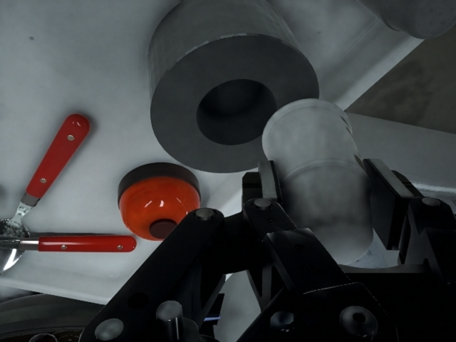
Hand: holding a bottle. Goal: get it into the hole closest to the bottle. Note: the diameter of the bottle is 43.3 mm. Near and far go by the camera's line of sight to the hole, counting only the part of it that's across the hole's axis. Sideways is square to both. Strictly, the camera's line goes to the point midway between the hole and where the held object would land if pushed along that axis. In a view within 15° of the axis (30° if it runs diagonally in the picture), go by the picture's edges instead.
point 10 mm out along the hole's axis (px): (240, 125)
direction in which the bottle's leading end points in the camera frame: [0.01, -0.62, 0.78]
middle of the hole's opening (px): (236, 114)
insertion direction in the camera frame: [-0.17, -0.71, 0.68]
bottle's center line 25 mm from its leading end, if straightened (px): (323, 173)
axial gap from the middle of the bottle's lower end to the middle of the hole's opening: 3.88 cm
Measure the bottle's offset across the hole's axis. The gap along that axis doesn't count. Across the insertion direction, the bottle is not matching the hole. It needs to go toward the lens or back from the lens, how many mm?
Back from the lens, 2.0 mm.
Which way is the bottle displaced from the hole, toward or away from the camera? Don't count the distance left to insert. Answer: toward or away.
toward
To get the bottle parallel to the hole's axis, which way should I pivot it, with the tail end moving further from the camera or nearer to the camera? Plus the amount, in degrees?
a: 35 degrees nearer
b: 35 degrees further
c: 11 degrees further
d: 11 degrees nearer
c
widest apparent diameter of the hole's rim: 82 px
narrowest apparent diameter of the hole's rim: 64 px
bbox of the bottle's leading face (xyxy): [262, 97, 351, 171]
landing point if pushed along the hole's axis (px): (284, 92)
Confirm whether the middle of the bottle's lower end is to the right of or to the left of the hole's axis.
right
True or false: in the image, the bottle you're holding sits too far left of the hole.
False
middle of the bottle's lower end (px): (306, 137)
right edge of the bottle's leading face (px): (350, 123)
